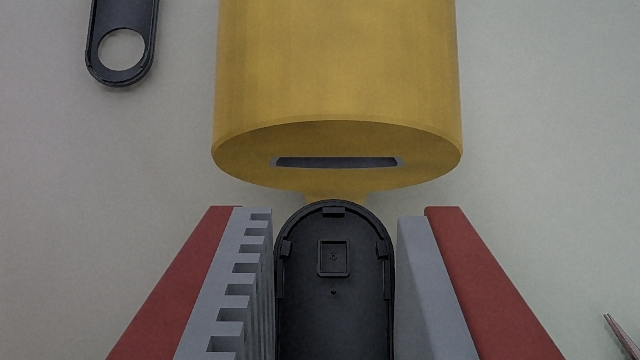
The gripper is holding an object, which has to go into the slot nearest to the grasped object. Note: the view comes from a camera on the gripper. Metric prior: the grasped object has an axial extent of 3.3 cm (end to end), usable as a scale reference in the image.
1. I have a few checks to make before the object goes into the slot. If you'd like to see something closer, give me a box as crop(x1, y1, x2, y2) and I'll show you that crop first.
crop(130, 30, 460, 360)
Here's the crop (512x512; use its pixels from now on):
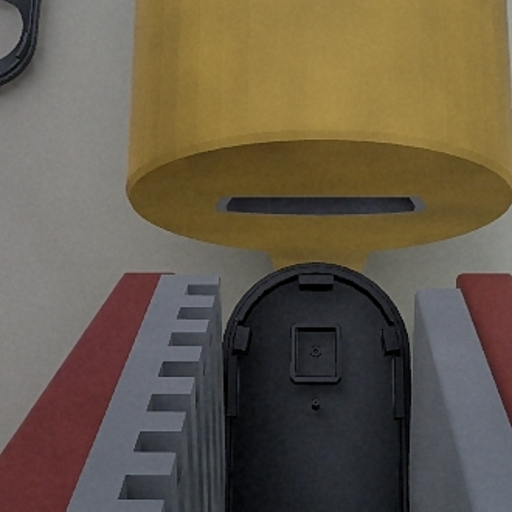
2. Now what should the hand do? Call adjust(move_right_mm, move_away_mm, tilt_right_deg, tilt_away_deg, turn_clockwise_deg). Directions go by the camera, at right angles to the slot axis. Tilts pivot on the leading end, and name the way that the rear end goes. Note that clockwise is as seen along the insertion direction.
adjust(0.4, 4.6, 0, 1, 0)
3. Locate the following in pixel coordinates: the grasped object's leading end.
[316, 262]
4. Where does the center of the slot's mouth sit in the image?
[320, 206]
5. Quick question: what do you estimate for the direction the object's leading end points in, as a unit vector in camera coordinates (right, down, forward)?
[0.01, -0.96, 0.29]
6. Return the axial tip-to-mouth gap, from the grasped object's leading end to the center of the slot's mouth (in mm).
6
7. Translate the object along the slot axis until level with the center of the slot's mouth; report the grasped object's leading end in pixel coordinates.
[316, 189]
